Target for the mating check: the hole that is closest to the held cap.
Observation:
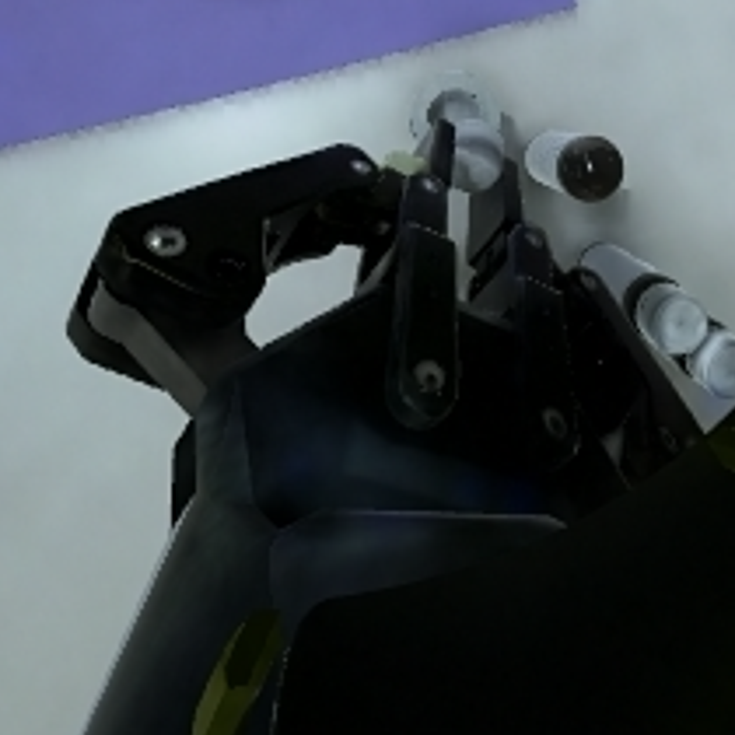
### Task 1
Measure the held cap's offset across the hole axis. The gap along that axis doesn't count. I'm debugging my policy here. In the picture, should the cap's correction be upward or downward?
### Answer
Upward
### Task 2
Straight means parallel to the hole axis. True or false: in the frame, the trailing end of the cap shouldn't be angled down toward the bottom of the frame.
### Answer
True
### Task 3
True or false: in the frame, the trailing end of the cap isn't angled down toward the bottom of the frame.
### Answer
False
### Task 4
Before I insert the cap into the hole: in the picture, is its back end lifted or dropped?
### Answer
Dropped
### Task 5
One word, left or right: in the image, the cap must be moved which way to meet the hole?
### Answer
left
